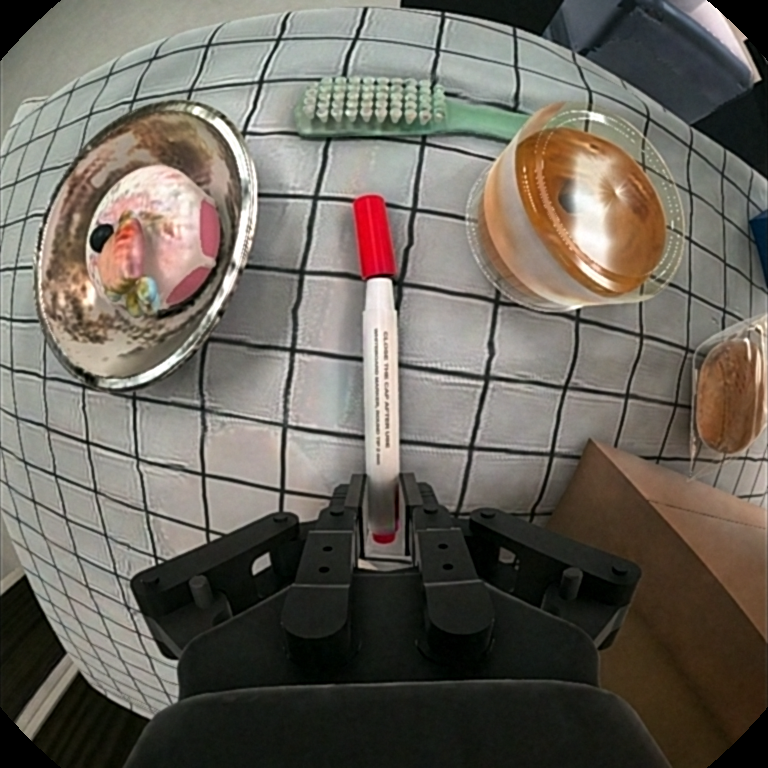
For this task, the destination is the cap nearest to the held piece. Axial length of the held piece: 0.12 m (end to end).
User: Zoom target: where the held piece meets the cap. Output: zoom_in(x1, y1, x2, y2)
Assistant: zoom_in(290, 240, 450, 400)
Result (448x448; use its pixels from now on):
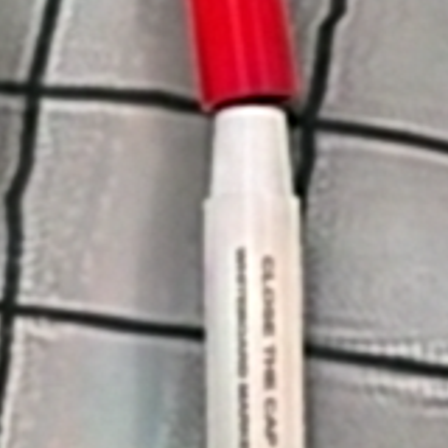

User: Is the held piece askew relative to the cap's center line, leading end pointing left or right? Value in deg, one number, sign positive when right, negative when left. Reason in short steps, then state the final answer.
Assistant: Leading end at (250, 114)
30 mm back along its center line: (253, 302)
If it were straight, that would be at (277, 300)
The difference has a component of 23.5 px left
At about 6.38 px/mm, that's 23.5 / 6.38 = 3.7 mm
Its tail end leans asin(3.7 / 30) = 7° that way, so its leading end points right
So: 7

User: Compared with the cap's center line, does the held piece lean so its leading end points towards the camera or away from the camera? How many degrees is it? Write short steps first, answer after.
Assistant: If it were straight, the held piece would be seen about 82° from end-on
It's seen about 75° from end-on
Its tail end leans 82 - 75 = 7° towards the camera, so its leading end points away from the camera
So: Away, 7°
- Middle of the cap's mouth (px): (251, 102)
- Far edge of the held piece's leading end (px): (251, 122)
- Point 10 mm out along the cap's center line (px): (260, 163)
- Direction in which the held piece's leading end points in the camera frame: [-0.02, -1.00, -0.04]
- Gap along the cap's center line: 2.1 mm
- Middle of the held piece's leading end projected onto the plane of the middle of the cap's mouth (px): (248, 101)
